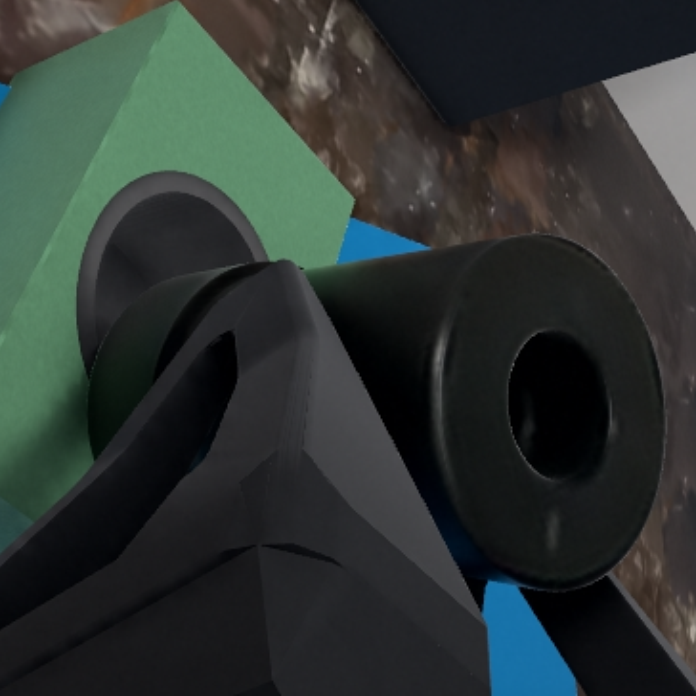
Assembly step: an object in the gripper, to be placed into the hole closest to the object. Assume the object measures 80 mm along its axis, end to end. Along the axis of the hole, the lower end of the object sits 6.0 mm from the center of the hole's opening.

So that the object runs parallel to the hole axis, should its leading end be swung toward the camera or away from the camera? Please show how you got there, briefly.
If it were straight, the object would be seen about 46° from end-on
It's seen about 31° from end-on
Its back end leans 46 - 31 = 15° toward the camera, so its leading end points away from the camera
=> Toward
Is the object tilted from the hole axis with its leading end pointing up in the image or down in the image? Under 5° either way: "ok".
ok
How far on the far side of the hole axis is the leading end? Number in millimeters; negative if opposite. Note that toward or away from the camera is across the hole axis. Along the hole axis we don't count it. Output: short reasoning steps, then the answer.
Leading end at [198, 401], hole at [188, 314]
Gap along the axis ≈ 6.0 mm
Pushed straight in, it lands at [173, 404]
Its miss has a component of 28.2 px toward the camera
Scale that way ≈ 3.87 px/mm
Offset = 28.2 / 3.87 = 7.3 mm
=> -7.3
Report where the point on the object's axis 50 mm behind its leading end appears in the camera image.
[389, 405]
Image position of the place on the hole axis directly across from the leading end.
[212, 309]
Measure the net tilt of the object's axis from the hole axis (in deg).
16°
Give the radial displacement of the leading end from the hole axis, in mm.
16.9 mm
